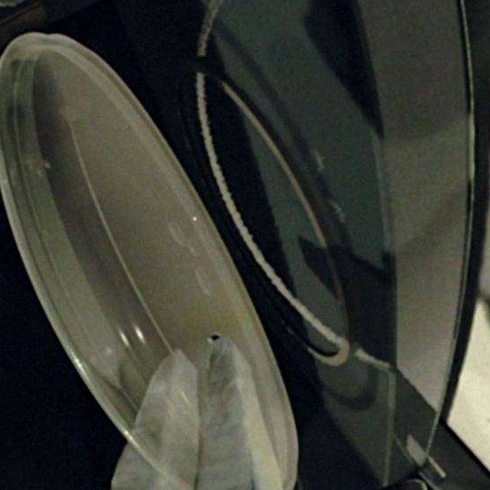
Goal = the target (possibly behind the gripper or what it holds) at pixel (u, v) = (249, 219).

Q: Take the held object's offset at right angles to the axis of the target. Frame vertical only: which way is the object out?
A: Toward the bottom

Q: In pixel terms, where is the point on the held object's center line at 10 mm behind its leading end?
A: (185, 257)

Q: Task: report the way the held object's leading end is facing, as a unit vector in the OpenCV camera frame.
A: [0.88, -0.45, -0.13]

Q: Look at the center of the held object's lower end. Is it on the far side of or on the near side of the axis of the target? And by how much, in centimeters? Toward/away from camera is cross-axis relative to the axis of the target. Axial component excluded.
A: Hard to tell from this view: probably between 0.80 cm to the near side and 0.40 cm to the far side. I'd look again from closer, or from another side.

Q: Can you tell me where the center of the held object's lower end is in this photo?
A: (201, 248)

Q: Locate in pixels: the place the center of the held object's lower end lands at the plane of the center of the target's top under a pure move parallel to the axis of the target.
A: (251, 222)

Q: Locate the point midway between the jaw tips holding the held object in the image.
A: (212, 349)

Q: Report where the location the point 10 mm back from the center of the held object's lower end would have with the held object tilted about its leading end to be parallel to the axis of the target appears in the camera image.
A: (185, 257)

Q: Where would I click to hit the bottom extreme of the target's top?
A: (321, 360)

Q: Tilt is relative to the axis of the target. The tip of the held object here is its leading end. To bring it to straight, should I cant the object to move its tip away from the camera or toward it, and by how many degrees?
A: Tip away from the camera, 13°

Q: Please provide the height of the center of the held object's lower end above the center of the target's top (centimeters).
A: 3.17
